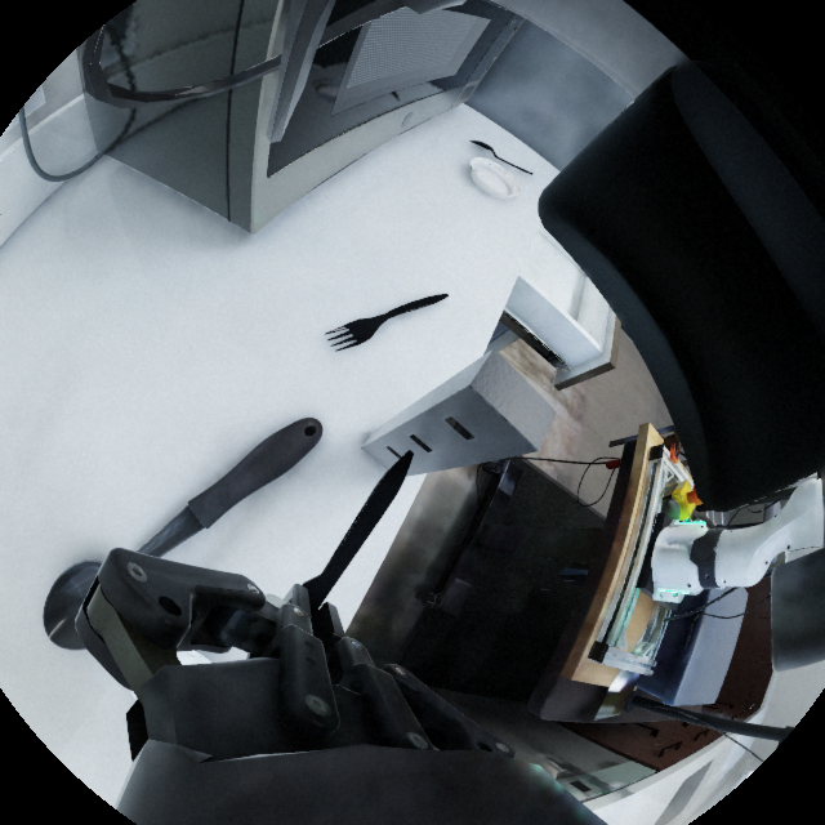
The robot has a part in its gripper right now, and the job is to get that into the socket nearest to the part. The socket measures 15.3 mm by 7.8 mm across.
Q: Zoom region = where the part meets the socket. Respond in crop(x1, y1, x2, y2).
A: crop(340, 390, 470, 520)
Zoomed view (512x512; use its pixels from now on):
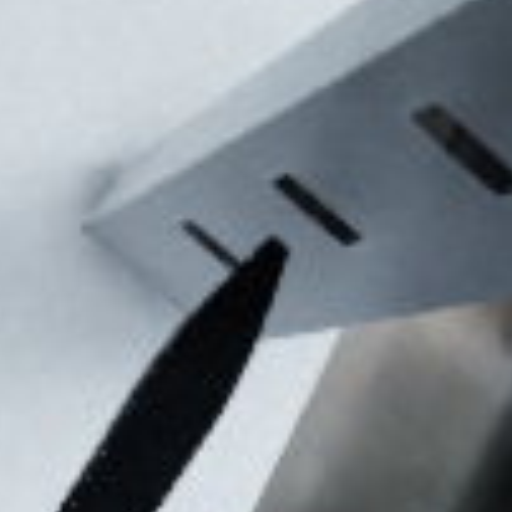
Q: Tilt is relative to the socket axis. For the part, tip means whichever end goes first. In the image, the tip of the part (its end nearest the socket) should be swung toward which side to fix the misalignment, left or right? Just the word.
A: right
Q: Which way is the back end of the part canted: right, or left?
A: It's canted right.
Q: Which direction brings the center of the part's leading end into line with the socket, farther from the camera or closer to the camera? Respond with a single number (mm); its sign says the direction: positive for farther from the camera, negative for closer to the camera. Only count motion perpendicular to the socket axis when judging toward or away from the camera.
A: -7
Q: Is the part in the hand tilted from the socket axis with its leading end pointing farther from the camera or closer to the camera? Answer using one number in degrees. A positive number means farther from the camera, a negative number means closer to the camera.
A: 12
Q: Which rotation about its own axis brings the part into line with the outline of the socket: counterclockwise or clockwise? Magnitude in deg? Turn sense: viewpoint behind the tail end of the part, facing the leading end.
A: Can't tell exactly from this view: somewhere between 17° clockwise and 19° counterclockwise. A closer look or another angle would help.
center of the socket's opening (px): (316,210)
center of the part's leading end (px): (279,243)
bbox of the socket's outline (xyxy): [268, 173, 365, 246]
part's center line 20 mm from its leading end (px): (215,344)
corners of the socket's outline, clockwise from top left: (268,182), (287,173), (365,239), (343,246)
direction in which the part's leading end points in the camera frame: [0.46, -0.66, 0.59]
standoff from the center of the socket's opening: 5 mm
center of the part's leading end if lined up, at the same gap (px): (297,237)
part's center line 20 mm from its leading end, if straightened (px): (204,348)
